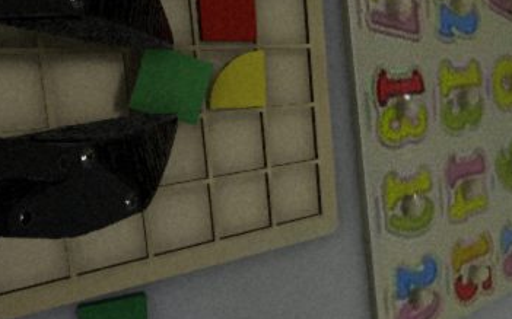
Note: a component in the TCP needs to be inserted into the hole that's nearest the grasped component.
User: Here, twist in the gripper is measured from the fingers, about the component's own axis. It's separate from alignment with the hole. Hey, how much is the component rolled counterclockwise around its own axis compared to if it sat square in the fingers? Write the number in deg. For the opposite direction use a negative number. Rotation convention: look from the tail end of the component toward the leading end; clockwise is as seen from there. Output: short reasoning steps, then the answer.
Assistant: Across its leading end, its midline runs from (162, 116) to (180, 54)
Square in the fingers, that would run from (172, 117) to (169, 52)
So it's rolled about 18° clockwise
So: -18
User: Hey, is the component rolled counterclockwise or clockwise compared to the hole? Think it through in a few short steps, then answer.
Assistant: Across its leading end, its midline runs from (162, 116) to (180, 54)
Matched to the hole, that would run from (174, 117) to (167, 52)
So it's rolled about 21° clockwise
So: Clockwise
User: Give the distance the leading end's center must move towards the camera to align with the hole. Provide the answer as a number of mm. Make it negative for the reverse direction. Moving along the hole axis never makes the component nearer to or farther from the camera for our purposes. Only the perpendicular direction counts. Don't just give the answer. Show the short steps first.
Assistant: Leading end at (171, 85), hole at (167, 83)
Gap along the axis ≈ 12.8 mm
Pushed straight in, it lands at (162, 85)
Its miss has a component of 4.8 px towards the camera
Scale that way ≈ 2.38 px/mm
Offset = 4.8 / 2.38 = 2.0 mm
So: -2.0
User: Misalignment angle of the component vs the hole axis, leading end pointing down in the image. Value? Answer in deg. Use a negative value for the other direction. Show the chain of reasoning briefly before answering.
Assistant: Leading end at (171, 85)
10 mm back along its center line: (174, 84)
If it were straight, that would be at (178, 84)
The difference has a component of 0.0 px down in the image
At about 2.58 px/mm, that's 0.0 / 2.58 = 0.0 mm
Its tail end leans asin(0.0 / 10) = 0° that way
So: 0
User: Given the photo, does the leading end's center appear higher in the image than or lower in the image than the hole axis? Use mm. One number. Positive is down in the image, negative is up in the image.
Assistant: 0.7
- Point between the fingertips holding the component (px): (165, 81)
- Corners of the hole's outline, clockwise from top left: (128, 51), (196, 49), (202, 113), (136, 119)
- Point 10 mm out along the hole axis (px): (174, 83)
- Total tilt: 9 degrees
